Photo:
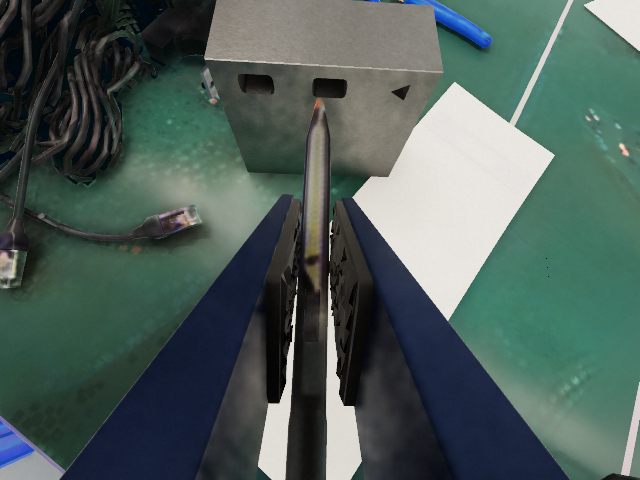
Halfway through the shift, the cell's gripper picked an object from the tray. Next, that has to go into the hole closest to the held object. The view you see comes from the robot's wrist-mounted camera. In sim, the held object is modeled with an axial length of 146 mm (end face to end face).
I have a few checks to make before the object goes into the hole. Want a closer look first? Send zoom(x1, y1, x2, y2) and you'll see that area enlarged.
zoom(240, 0, 420, 180)
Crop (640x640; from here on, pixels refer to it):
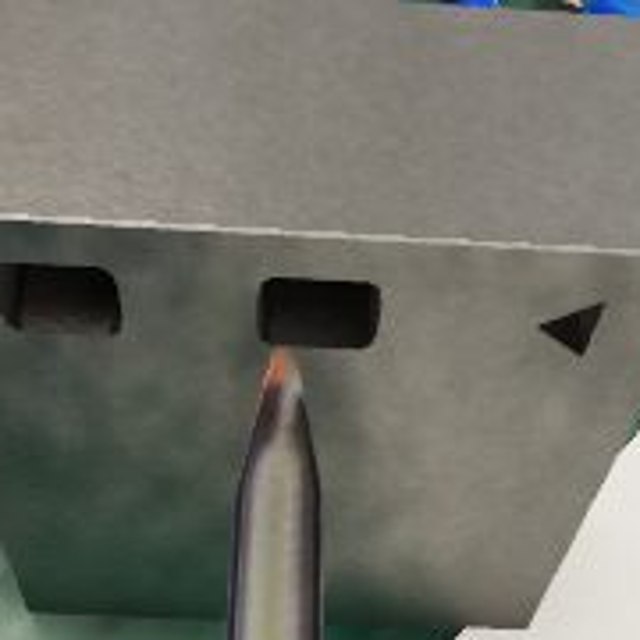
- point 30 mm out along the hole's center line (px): [315, 512]
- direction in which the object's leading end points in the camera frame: [0.03, -0.96, 0.29]
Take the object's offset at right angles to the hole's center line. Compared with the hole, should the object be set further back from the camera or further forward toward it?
Further back
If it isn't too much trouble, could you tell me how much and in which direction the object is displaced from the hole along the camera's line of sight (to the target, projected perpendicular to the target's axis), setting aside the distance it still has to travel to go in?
6.2 mm toward the camera
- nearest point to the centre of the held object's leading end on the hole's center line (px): [317, 394]
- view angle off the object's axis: 46°
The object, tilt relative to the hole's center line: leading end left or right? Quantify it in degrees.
0°
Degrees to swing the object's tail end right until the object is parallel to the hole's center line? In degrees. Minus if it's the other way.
0
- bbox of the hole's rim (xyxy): [256, 276, 385, 350]
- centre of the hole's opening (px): [318, 315]
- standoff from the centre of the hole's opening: 12.6 mm
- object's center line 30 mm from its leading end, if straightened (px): [277, 572]
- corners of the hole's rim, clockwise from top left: [257, 276], [385, 283], [374, 350], [256, 344]
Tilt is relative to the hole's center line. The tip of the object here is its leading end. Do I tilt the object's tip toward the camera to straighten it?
No.
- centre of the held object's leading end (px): [284, 352]
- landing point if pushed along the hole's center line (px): [287, 270]
